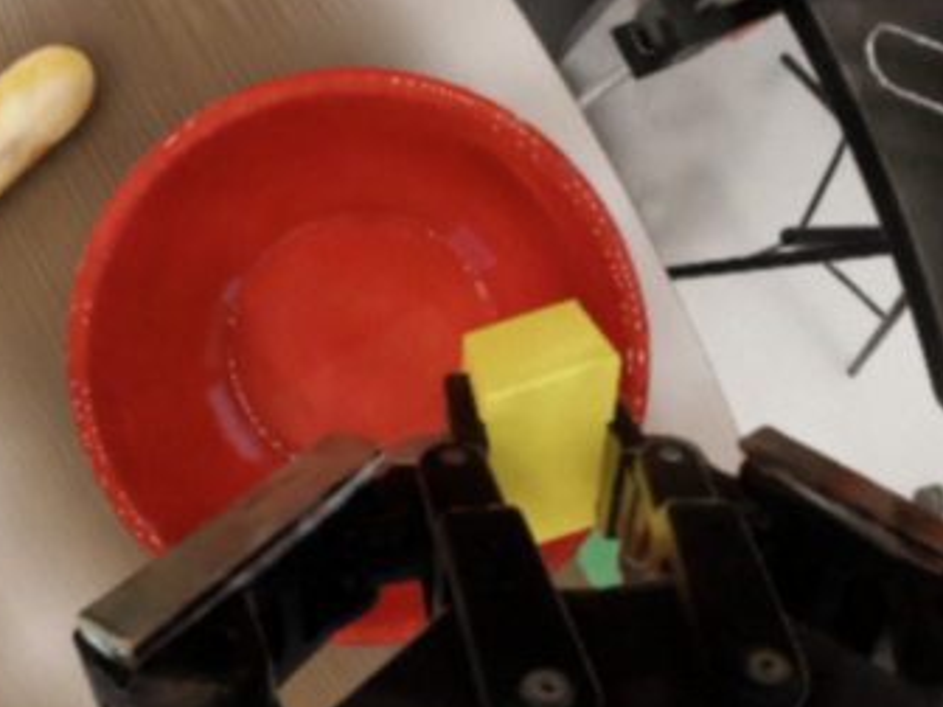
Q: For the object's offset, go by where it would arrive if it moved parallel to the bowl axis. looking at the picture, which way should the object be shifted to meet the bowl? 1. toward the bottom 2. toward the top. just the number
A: 2

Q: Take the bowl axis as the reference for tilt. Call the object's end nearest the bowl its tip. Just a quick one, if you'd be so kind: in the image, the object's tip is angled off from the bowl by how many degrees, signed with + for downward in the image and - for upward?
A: -13°

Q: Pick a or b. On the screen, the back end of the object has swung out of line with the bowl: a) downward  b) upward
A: a

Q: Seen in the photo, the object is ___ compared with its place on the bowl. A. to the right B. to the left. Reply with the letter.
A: A

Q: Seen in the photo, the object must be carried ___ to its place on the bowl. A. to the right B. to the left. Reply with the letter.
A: B

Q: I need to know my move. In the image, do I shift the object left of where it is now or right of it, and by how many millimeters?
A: Left of it, 42 mm
